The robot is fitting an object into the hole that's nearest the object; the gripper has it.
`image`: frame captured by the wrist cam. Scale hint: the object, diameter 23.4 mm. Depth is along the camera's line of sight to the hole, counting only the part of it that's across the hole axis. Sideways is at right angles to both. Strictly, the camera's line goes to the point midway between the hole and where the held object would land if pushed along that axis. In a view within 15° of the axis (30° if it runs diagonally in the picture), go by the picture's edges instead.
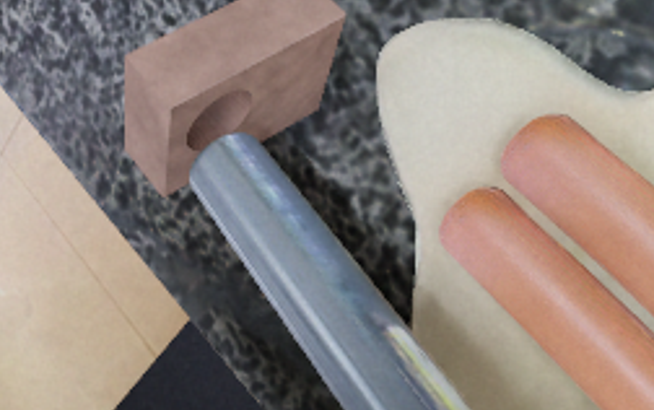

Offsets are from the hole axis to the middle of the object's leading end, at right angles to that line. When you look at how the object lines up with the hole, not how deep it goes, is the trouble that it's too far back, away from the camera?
No

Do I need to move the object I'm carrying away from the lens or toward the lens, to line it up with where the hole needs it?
I need to move it away from the lens.

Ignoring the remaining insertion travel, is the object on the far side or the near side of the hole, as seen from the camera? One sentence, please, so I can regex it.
It is on the near side.

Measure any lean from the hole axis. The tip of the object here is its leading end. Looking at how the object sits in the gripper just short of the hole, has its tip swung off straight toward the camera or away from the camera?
Its tip has swung 13.9° away from the camera.

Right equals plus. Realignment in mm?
7.4 mm

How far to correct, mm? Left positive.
-7.4 mm

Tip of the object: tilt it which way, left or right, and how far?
3.1° to the left
